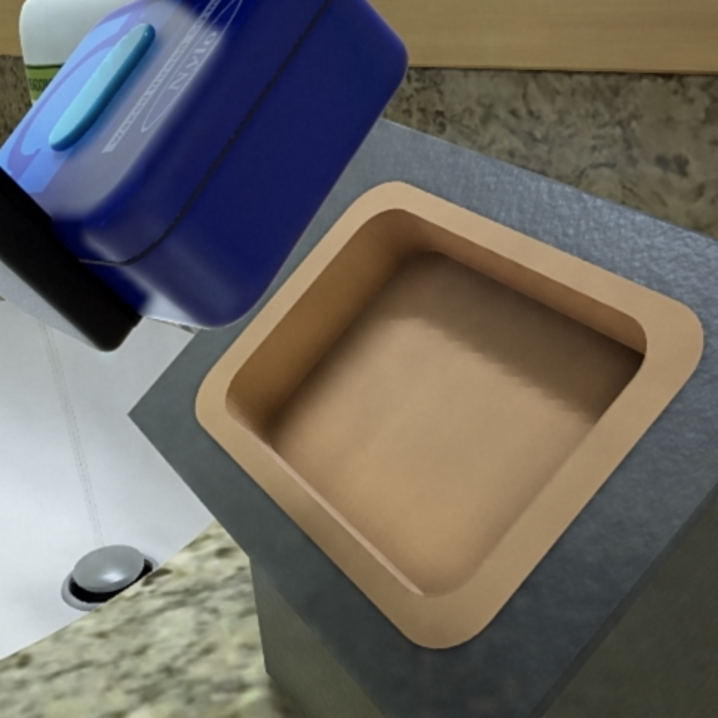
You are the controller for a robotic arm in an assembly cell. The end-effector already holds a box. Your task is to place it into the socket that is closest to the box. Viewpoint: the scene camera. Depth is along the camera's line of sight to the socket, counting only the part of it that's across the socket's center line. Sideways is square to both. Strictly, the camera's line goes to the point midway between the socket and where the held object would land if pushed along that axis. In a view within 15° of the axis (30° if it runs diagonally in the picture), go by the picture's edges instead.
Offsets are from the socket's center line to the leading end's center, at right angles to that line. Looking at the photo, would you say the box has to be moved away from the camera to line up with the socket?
No

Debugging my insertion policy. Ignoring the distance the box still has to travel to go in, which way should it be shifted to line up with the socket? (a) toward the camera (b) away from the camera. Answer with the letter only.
a

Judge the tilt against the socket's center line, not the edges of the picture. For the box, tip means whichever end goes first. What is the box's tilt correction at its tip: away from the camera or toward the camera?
The tip needs 8.3° away from the camera.

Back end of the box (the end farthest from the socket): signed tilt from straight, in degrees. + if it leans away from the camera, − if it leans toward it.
8.3°

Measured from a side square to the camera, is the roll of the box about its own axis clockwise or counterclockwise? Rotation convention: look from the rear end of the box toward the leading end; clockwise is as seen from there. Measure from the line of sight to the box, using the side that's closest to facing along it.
counterclockwise

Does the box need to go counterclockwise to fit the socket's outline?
No

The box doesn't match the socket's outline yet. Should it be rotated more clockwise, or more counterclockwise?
It should be rotated more clockwise.
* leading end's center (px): [214, 192]
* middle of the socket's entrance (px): [405, 372]
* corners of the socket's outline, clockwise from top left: [383, 199], [669, 334], [437, 617], [212, 399]
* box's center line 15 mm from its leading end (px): [123, 112]
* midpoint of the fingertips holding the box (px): [182, 184]
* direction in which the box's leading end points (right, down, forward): [0.67, 0.56, 0.49]
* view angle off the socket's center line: 46.3 deg
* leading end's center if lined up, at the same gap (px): [238, 206]
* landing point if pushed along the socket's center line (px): [378, 354]
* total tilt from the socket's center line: 8.7 deg
